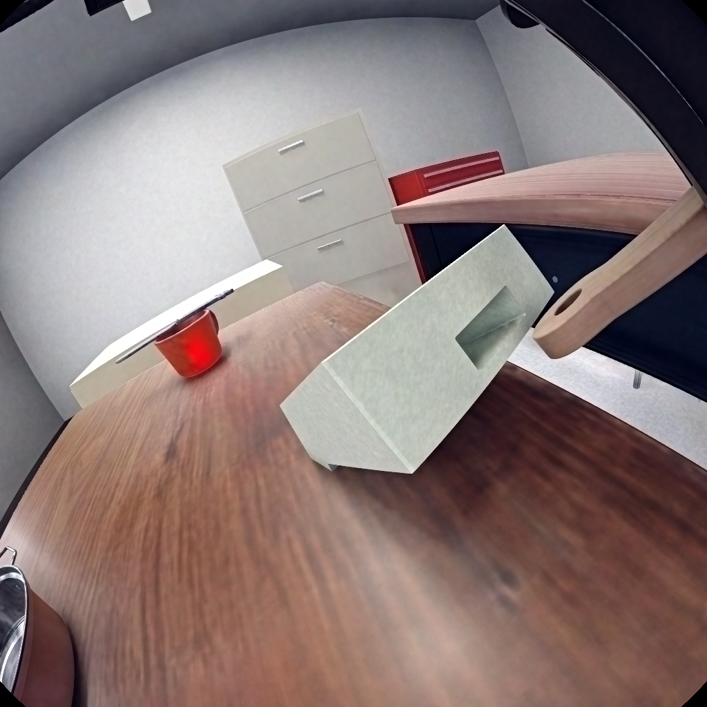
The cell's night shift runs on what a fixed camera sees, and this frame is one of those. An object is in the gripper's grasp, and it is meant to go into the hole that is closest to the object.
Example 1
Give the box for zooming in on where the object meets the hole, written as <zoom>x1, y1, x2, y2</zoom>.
<zoom>297, 140, 707, 550</zoom>
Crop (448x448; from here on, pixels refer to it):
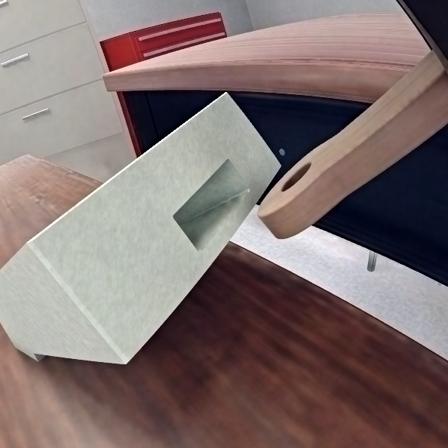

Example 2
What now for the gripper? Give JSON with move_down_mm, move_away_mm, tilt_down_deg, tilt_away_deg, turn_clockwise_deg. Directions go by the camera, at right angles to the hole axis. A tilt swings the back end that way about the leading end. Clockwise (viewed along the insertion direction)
{"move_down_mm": -8.1, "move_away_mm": -10.5, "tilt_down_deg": 8, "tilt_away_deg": 2, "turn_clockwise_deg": 1}
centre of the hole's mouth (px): x=216, y=201
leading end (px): x=269, y=213
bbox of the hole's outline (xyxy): [171, 158, 250, 253]
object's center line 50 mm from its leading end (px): x=436, y=86
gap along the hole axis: 5.6 mm
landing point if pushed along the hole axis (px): x=253, y=220
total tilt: 8.6°
